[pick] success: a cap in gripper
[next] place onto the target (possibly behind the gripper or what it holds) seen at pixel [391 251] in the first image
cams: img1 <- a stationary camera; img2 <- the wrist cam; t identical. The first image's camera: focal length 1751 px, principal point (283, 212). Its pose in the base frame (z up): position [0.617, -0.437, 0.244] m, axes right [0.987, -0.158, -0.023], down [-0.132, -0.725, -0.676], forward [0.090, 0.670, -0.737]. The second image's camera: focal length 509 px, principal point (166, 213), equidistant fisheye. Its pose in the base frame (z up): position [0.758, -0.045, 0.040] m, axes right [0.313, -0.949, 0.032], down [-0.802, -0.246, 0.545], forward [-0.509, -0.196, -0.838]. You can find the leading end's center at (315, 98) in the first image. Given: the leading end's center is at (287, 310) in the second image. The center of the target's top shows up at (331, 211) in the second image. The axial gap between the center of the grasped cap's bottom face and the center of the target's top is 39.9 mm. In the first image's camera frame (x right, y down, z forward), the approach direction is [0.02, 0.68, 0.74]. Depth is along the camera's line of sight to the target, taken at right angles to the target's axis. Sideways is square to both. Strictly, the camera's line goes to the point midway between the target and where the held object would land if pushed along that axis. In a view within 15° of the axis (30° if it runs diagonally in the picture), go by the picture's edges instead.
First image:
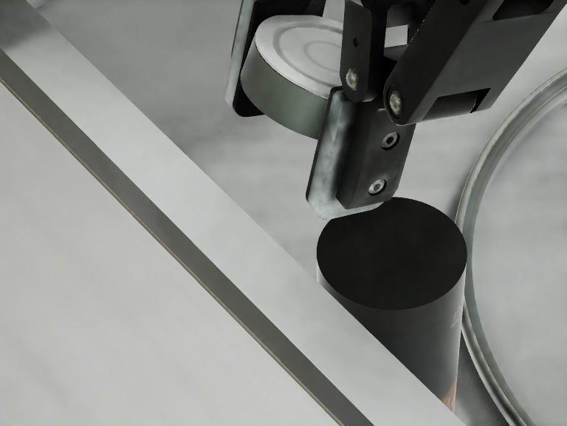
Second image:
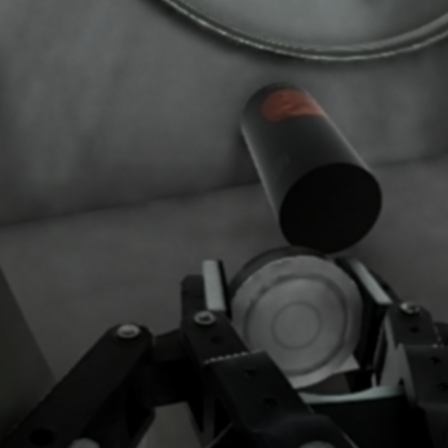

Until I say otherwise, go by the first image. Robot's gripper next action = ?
Swing the cap's tail end 19° to the left and 14° nearer to the camera, pivoting on its leading end. Move the cap 20 mm to the right and 17 mm nearer to the camera. Then push it straight on.
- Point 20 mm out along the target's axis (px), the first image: (393, 200)
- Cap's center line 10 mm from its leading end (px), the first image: (327, 65)
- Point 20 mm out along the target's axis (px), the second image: (349, 244)
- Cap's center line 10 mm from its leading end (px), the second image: (294, 322)
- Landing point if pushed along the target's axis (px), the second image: (263, 234)
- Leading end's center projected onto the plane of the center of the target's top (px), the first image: (316, 204)
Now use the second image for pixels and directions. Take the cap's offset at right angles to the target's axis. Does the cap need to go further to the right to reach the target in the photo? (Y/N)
Y
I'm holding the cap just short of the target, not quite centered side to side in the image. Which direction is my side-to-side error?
Leftward.
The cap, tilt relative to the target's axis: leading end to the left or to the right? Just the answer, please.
Left
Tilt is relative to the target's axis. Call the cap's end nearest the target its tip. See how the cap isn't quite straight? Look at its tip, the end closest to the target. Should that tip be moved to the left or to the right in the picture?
Right
